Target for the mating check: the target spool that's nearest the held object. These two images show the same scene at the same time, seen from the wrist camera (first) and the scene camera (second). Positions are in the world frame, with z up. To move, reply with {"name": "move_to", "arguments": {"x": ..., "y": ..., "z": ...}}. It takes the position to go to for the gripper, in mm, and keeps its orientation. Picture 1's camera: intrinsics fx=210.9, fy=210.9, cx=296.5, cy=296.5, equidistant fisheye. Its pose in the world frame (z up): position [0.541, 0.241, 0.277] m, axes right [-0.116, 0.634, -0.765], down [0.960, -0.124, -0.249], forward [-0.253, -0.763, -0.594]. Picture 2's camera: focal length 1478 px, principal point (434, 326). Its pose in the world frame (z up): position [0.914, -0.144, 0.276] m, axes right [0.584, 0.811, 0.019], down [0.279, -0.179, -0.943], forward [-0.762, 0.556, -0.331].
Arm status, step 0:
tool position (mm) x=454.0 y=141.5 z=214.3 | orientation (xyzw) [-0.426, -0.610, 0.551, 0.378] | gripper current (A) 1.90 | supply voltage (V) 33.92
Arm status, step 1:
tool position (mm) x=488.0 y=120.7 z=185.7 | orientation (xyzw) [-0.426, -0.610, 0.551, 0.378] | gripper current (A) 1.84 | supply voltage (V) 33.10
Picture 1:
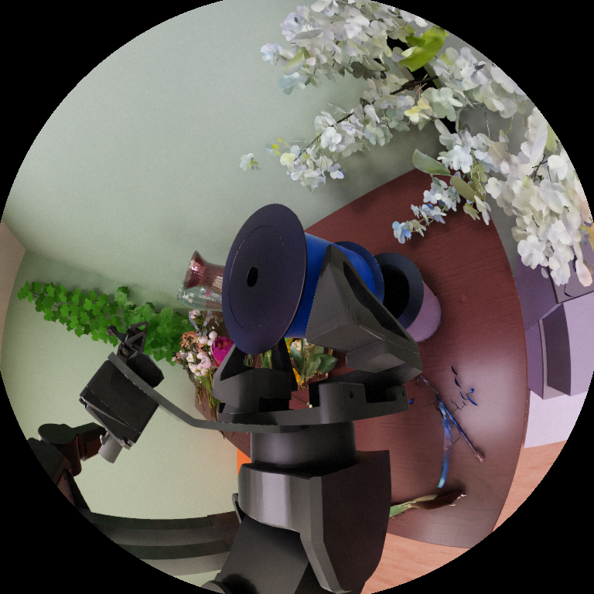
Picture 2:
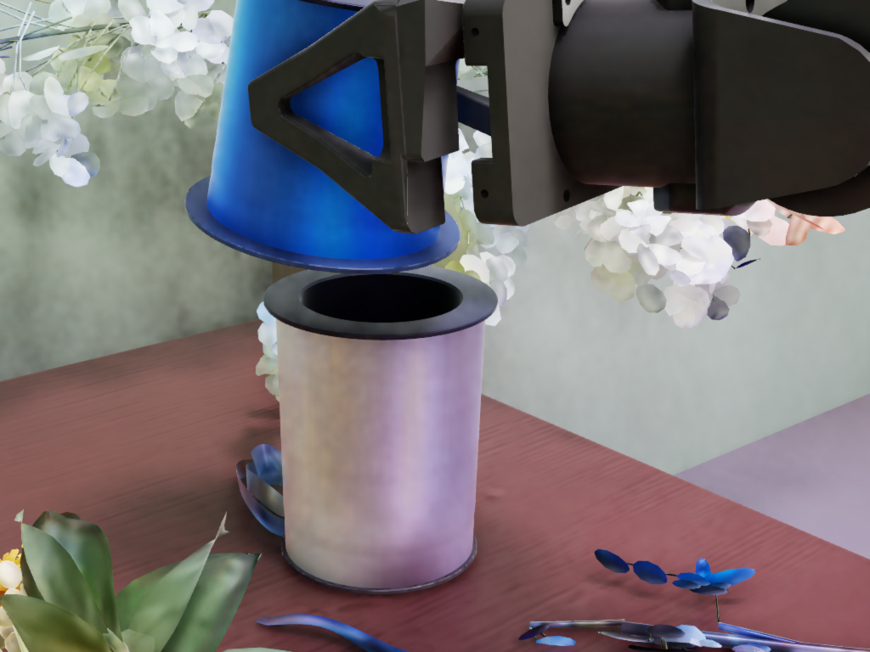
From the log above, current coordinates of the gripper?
x=488.0 y=120.7 z=185.7

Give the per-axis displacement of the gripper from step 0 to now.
x=34.0 y=-20.8 z=-28.6

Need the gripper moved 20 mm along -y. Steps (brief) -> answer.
Now at x=488.0 y=120.7 z=185.7
Move by x=0.0 y=-20.0 z=0.0
x: 488.0 + 0.0 = 488.0
y: 120.7 - 20.0 = 100.7
z: 185.7 + 0.0 = 185.7
Answer: {"name": "move_to", "arguments": {"x": 488.0, "y": 100.7, "z": 185.7}}

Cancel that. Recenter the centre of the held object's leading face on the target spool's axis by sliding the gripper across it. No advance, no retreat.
{"name": "move_to", "arguments": {"x": 483.5, "y": 148.2, "z": 185.7}}

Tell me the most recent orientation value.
[-0.426, -0.610, 0.551, 0.378]
